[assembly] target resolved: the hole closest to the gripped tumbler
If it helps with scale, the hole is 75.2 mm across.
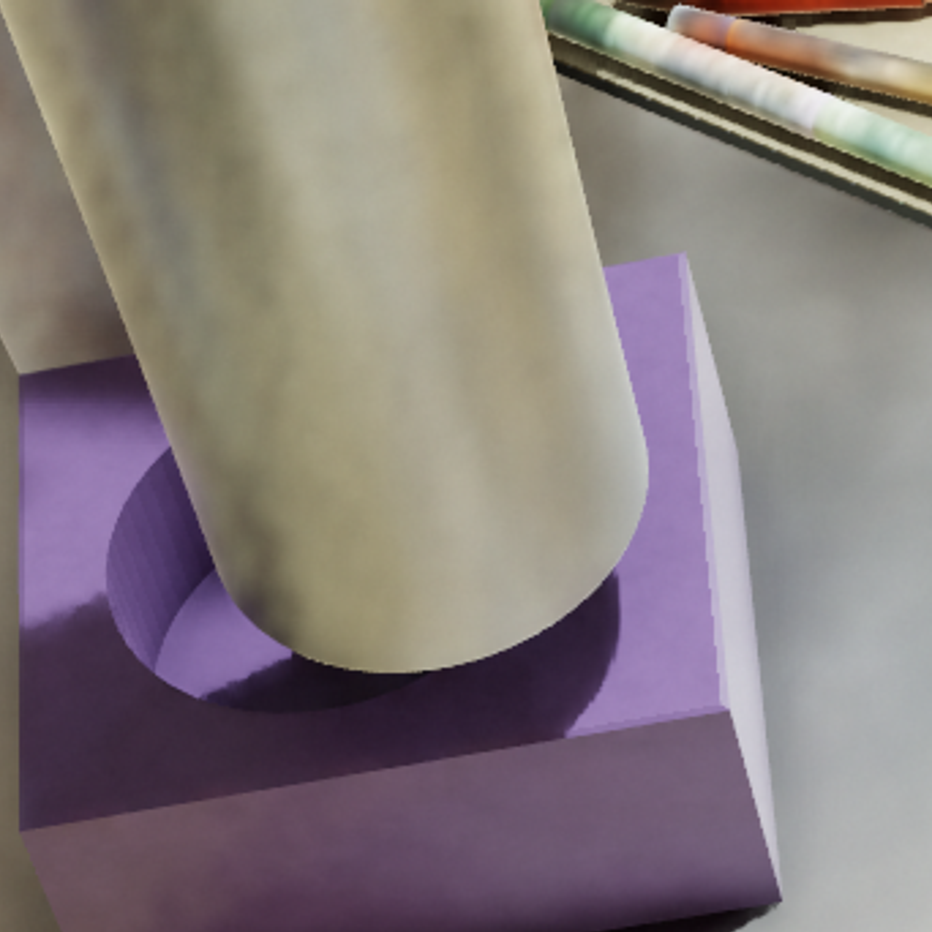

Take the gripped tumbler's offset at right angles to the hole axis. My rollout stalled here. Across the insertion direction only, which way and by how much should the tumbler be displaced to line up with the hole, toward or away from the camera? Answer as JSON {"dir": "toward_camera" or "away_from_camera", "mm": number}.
{"dir": "away_from_camera", "mm": 24.7}
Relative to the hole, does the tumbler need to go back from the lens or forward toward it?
Back from the lens, 24.7 mm.
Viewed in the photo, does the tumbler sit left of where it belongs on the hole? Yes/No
No
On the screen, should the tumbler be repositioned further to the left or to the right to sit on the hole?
It should be repositioned further to the left.
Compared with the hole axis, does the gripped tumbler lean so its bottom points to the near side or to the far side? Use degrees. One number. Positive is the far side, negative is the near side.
0
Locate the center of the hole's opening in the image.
[322, 538]
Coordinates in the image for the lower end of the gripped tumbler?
[431, 507]
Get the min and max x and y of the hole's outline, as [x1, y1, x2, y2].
[105, 370, 543, 712]
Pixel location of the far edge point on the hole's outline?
[273, 385]
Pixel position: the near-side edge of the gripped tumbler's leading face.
[484, 663]
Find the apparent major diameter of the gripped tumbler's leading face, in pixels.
439 px
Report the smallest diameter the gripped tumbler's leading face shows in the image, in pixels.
319 px
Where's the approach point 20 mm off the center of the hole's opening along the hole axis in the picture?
[296, 459]
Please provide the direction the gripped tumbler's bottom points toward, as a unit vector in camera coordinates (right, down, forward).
[0.22, 0.61, 0.76]
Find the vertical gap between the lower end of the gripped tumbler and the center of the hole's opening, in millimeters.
25.0 mm
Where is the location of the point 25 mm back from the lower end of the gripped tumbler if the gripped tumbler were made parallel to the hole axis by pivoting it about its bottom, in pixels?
[398, 405]
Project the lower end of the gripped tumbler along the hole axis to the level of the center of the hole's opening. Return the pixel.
[463, 606]
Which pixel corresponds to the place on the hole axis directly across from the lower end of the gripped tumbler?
[289, 439]
